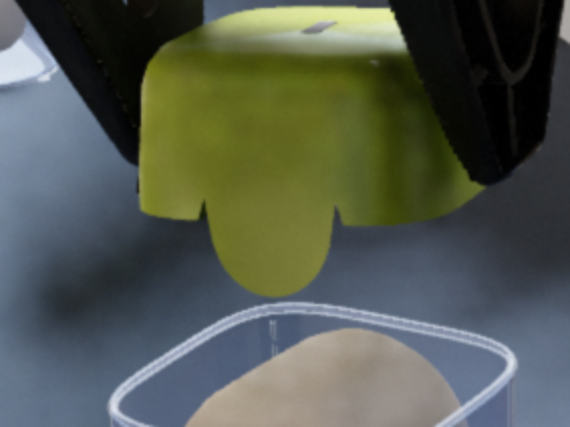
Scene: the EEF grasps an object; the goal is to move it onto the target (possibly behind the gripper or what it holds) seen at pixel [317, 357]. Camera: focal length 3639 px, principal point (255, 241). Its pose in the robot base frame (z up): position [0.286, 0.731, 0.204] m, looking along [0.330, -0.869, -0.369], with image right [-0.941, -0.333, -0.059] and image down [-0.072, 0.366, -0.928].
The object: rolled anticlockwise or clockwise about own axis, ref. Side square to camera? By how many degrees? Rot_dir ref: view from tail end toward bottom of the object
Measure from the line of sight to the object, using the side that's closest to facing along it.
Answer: 18 degrees clockwise

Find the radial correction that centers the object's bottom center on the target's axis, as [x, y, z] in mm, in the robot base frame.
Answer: [1.3, 2.1, 0.0]

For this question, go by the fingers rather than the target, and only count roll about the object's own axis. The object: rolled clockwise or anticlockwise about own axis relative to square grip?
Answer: anticlockwise

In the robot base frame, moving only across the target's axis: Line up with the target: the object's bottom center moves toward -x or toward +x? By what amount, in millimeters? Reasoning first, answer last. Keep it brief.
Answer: Move to the right ≈ -1.9 mm, along [-0.94, -0.34, 0.00]
Move further from the camera ≈ -1.6 mm, along [0.34, -0.94, 0.00]
x: -1.9 × -0.94 + -1.6 × 0.34 = 1.2 mm
Answer: 1.2 mm +x

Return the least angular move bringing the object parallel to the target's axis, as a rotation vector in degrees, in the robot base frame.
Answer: [-9, -2, 0]

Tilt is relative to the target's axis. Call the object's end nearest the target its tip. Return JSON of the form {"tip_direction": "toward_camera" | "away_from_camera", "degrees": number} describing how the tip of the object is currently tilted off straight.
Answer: {"tip_direction": "toward_camera", "degrees": 9}

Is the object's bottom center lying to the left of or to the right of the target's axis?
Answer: right

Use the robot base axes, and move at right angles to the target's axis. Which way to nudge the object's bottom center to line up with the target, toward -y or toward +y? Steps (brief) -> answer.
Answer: Move to the right ≈ -1.9 mm, along [-0.94, -0.34, 0.00]
Move further from the camera ≈ -1.6 mm, along [0.34, -0.94, 0.00]
y: -1.9 × -0.34 + -1.6 × -0.94 = 2.2 mm
Answer: +y
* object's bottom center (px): (326, 257)
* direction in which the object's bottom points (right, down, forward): [0.03, 0.98, 0.21]
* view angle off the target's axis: 66 degrees
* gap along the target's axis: 13.6 mm
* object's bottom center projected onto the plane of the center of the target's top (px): (331, 352)
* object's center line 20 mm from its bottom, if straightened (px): (318, 115)
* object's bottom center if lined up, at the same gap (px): (312, 262)
